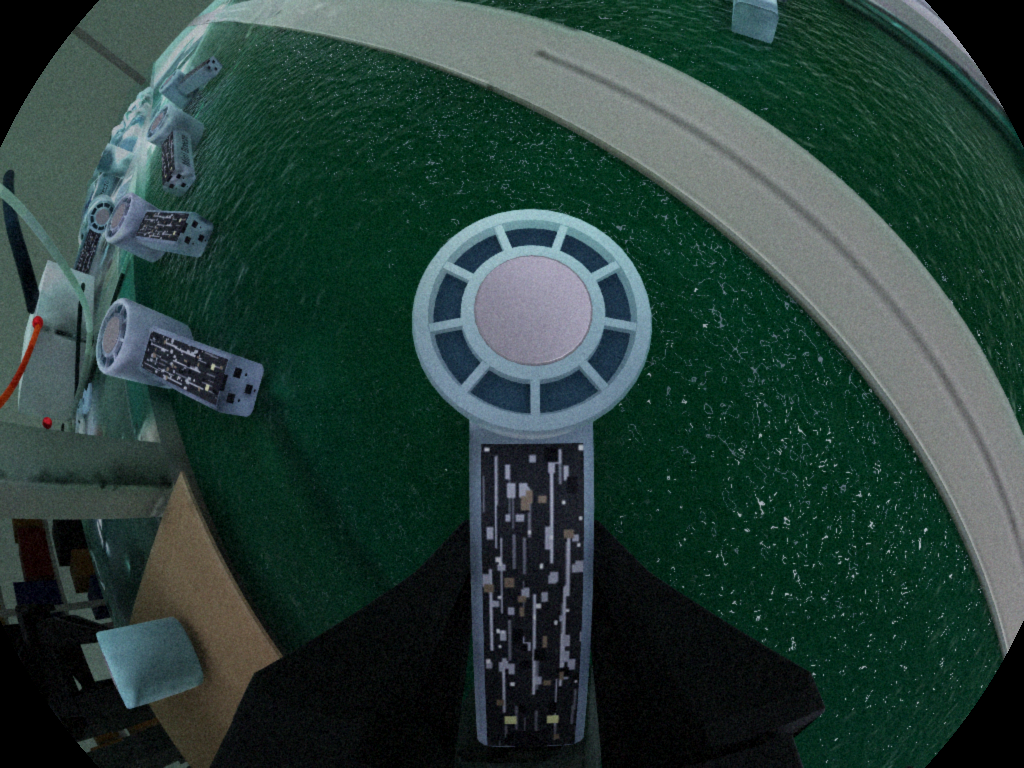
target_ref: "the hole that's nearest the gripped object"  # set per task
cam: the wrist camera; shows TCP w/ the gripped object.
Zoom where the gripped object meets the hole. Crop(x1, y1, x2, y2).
crop(270, 248, 790, 768)
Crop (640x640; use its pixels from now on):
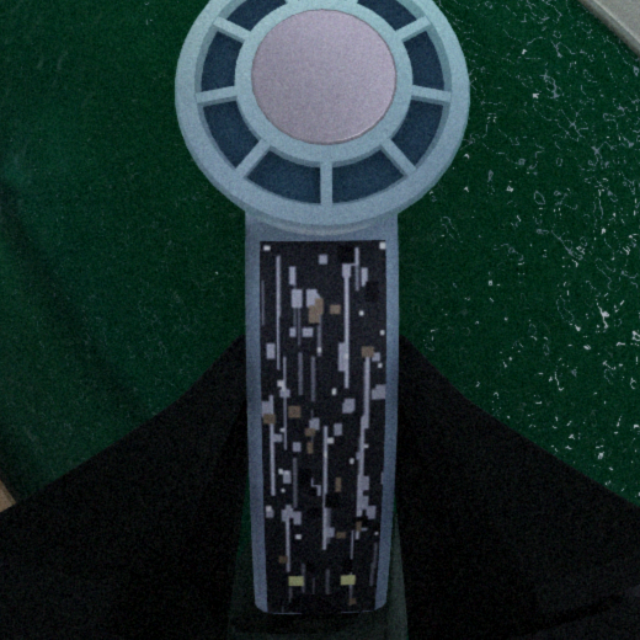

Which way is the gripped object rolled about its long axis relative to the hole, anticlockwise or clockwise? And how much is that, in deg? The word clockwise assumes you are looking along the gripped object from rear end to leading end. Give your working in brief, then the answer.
Across its leading end, its midline runs from (258, 578) to (380, 575)
Matched to the hole, that would run from (260, 571) to (380, 582)
So it's rolled about 11° anticlockwise
So: anticlockwise, 11°

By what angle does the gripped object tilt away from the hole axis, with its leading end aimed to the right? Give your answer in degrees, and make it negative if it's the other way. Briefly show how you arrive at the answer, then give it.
Leading end at (319, 578)
50 mm back along its center line: (321, 411)
If it were straight, that would be at (274, 413)
The difference has a component of 44.5 px to the right
At about 4.34 px/mm, that's 44.5 / 4.34 = 10.3 mm
Its rear end leans asin(10.3 / 50) = 12° that way, so its leading end points to the left
So: -12

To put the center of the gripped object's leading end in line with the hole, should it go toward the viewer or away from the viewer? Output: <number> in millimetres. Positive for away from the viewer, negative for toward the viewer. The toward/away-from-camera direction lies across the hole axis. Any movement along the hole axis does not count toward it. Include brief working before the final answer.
Leading end at (319, 578), hole at (301, 596)
Gap along the axis ≈ 6.9 mm
Pushed straight in, it lands at (325, 597)
Its miss has a component of 6.4 px toward the viewer
Scale that way ≈ 2.06 px/mm
Offset = 6.4 / 2.06 = 3.1 mm
So: 3.1

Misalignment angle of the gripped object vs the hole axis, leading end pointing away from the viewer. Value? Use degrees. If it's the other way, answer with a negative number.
4

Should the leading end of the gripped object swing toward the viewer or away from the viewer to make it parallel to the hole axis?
toward

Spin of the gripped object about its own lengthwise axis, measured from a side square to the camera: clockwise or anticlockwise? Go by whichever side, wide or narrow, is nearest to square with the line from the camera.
anticlockwise

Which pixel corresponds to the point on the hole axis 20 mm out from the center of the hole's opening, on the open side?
(283, 541)

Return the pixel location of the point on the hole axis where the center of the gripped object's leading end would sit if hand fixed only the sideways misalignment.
(295, 578)

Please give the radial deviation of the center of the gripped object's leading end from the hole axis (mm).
6.7 mm
